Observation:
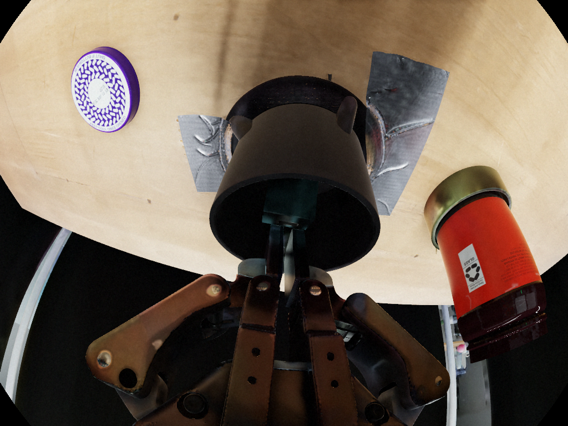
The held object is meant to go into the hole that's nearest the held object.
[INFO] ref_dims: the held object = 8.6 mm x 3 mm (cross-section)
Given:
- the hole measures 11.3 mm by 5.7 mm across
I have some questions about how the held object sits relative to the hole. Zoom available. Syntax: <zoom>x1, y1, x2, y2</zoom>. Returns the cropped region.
<zoom>220, 170, 320, 270</zoom>
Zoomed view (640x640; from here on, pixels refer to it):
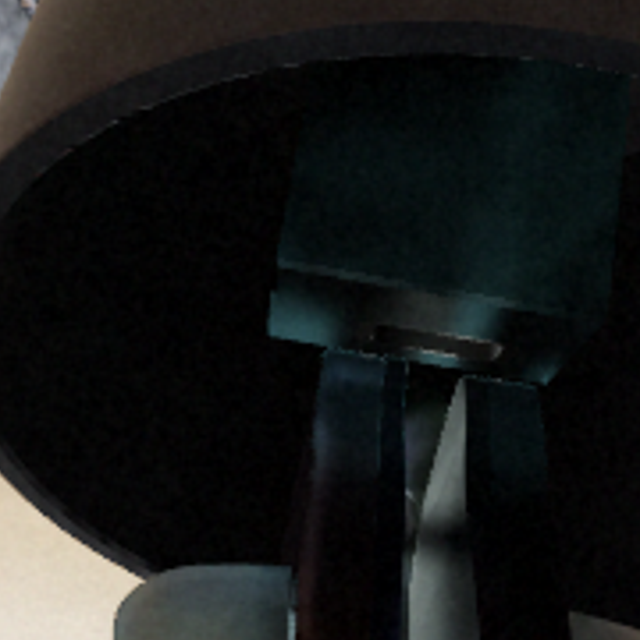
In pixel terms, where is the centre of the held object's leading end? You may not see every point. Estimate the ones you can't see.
(408, 379)
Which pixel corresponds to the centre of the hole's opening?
(436, 343)
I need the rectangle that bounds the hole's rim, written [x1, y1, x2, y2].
[369, 323, 505, 361]
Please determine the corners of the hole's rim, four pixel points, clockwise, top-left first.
(376, 323), (505, 346), (492, 361), (369, 340)
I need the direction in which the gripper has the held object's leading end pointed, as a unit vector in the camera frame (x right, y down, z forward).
[0.13, -0.94, 0.32]
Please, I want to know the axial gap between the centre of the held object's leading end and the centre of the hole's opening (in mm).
1.4 mm
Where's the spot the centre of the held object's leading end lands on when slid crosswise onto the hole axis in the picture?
(434, 358)
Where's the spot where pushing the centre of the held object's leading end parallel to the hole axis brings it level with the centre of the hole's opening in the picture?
(410, 364)
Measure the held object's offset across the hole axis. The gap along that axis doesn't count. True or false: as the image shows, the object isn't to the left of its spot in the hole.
False
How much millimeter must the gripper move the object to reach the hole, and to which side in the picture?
2.0 mm to the right
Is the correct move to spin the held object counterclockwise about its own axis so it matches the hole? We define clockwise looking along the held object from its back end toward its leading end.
Yes
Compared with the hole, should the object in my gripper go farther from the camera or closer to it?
It should go closer to the camera.
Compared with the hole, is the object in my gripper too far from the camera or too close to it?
It's too far from the camera.
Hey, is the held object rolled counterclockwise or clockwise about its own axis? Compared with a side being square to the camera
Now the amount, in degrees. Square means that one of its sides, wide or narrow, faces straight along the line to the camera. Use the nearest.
Clockwise, 19°
